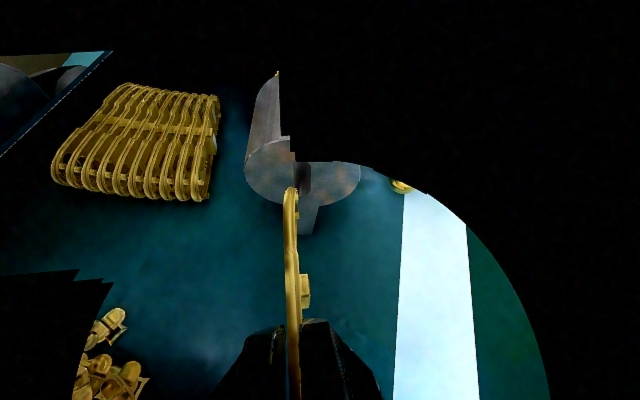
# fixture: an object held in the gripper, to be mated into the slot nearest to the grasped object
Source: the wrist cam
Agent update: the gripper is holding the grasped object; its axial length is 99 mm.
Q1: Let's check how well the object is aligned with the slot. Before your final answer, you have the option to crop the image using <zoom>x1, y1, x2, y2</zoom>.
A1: <zoom>160, 130, 430, 400</zoom>
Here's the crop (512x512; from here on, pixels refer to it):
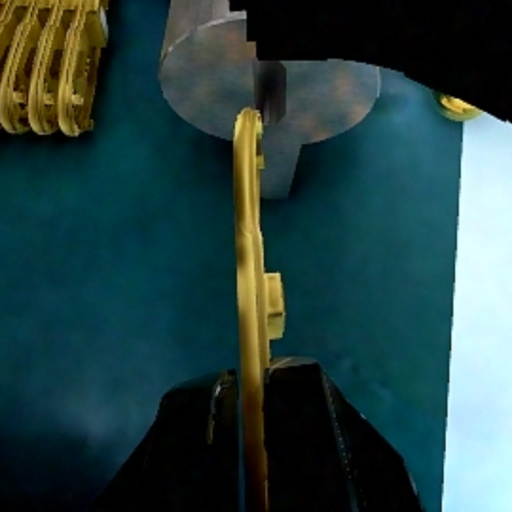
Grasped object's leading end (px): [249, 121]
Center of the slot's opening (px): [270, 93]
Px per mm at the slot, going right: 3.6
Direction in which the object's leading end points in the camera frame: [-0.10, -0.85, 0.52]
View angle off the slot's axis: 55°

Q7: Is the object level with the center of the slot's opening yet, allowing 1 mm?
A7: No
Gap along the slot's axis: 15 mm
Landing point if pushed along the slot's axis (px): [252, 73]

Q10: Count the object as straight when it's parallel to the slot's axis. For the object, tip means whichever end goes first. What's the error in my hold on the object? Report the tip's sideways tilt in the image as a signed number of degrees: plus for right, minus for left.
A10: -6°

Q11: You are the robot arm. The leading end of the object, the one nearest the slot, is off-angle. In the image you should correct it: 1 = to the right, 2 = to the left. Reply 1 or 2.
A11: 1

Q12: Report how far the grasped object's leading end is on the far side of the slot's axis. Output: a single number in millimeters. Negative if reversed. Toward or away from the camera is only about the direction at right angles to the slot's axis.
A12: -8

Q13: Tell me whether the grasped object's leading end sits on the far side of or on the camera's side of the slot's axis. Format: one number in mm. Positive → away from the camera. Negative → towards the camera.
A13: -8
